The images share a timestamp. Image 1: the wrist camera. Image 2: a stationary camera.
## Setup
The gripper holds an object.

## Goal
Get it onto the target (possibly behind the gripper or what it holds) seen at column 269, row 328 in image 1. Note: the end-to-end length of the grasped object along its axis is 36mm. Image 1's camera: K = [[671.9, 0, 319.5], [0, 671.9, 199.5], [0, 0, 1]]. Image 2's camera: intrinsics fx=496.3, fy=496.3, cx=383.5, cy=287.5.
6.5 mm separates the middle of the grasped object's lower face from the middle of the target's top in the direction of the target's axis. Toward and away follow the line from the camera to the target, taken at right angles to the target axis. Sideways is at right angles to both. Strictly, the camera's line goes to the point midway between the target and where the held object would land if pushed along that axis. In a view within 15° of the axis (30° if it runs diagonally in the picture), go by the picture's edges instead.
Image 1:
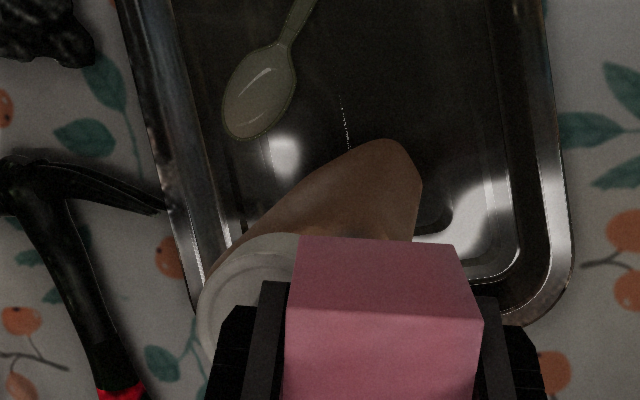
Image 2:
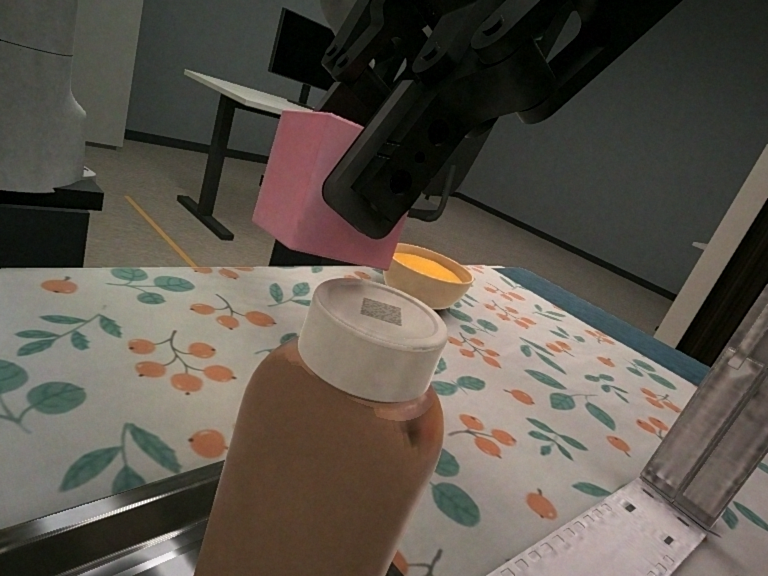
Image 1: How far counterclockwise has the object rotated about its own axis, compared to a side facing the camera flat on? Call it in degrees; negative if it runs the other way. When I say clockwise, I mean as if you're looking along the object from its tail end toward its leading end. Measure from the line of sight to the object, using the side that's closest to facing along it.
-8
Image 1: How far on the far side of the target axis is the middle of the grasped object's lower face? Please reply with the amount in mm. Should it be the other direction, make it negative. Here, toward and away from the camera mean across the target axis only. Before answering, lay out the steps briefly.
Image 1: leading end at x=371, y=303, target at x=269, y=328
Image 2: leading end at x=317, y=245, target at x=383, y=307
Let g be the gap along the axis, d the offset away from image 1's camera, and s the offset to the right in image 1
s ≈ 19.7 mm
In image 1 it looks -17.5 mm out along the axis: 0.47 g + 0.87 d - 0.1 s = -17.5
In image 2 it looks 10.9 mm out along the axis: 0.93 g + 0.1 d + 0.36 s = 10.9
Solving: g = 6.4 mm, d = -21.3 mm
Final answer: -21.3
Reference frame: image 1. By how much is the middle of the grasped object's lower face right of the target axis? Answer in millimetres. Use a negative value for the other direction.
+19.7
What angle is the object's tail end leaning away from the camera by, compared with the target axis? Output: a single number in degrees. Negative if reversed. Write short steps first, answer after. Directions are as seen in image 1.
Leading end at x=371, y=303
30 mm back along its center line: x=377, y=375
If it were straight, that would be at x=354, y=361
The difference has a component of 3.3 px farther from the camera
At about 4.7 px/mm, that's 3.3 / 4.7 = 0.7 mm
Its tail end leans asin(0.7 / 30) = 1° that way, so its leading end points closer to the camera
Final answer: +1
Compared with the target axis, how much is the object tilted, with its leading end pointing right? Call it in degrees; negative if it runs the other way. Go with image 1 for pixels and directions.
-10
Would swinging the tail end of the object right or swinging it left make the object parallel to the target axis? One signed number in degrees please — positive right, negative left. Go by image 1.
-10
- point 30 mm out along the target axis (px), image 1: x=233, y=386
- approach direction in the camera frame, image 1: [0.19, -0.23, 0.96]
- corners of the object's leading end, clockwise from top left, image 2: x=250, y=221, x=338, y=243, x=389, y=272, x=288, y=249
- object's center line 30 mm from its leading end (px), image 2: x=346, y=150
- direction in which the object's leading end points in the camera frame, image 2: [-0.31, 0.93, 0.17]
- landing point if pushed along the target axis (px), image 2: x=311, y=264
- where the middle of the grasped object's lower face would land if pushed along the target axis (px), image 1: x=374, y=293
